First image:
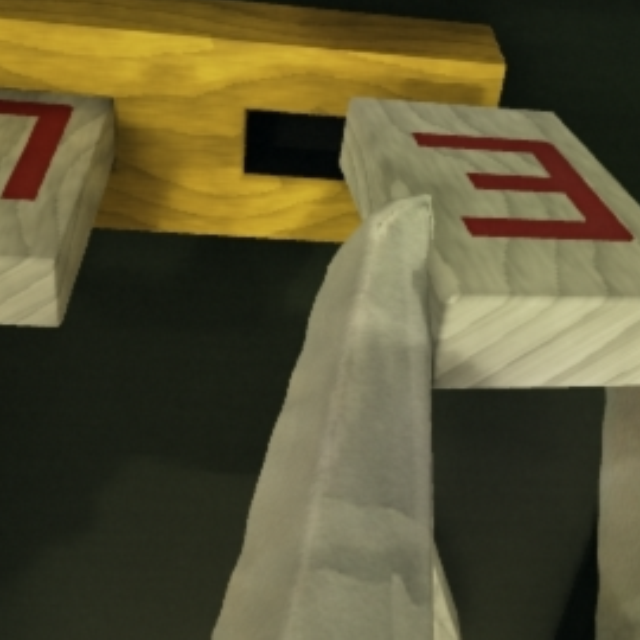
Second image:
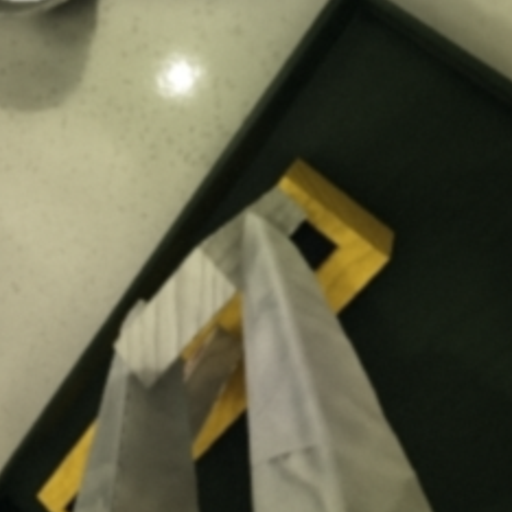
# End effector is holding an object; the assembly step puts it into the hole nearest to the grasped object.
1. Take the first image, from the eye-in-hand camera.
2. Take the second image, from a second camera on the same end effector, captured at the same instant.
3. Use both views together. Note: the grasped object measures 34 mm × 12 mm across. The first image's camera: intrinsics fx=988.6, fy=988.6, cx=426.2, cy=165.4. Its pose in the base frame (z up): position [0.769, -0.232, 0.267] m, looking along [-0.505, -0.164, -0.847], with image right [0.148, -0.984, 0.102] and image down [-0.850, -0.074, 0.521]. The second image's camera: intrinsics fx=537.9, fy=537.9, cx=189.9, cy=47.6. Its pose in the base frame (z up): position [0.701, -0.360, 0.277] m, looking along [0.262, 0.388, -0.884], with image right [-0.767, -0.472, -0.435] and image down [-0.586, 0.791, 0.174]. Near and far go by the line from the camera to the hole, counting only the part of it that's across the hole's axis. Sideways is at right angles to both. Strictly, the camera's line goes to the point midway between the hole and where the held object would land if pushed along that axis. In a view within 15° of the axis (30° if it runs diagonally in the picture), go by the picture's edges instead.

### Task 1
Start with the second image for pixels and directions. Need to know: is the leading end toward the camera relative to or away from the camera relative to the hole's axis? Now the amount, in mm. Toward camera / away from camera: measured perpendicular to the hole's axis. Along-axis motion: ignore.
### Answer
16.0 mm toward
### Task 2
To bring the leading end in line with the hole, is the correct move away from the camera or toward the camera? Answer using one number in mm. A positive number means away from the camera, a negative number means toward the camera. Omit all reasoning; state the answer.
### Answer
16.0
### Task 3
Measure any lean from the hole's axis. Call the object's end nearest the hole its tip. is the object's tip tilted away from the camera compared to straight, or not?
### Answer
yes
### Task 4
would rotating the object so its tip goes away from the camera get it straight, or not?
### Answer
no
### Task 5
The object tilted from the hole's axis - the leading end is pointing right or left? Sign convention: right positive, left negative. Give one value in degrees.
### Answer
5
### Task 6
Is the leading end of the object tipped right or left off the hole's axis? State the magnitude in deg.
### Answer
5 deg right
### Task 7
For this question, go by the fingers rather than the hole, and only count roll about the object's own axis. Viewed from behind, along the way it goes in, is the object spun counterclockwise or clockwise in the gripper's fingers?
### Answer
counterclockwise
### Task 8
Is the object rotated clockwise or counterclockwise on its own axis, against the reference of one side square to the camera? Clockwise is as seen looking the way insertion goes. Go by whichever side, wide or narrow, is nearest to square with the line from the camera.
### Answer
Counterclockwise
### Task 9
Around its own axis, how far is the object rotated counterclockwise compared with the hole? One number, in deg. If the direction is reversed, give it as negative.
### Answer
-3
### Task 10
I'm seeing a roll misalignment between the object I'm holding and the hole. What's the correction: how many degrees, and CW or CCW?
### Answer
3° CCW
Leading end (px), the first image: (448, 137)
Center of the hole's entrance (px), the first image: (345, 152)
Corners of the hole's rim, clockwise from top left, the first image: (245, 109), (450, 126), (438, 193), (240, 179)
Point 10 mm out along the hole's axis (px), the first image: (347, 182)
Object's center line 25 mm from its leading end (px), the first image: (497, 212)
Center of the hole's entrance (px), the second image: (291, 267)
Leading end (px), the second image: (259, 237)
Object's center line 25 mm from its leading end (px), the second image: (227, 267)
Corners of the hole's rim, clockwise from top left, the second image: (303, 217), (339, 247), (279, 315), (246, 286)
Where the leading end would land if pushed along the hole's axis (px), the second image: (277, 210)
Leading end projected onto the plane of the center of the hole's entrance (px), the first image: (435, 84)
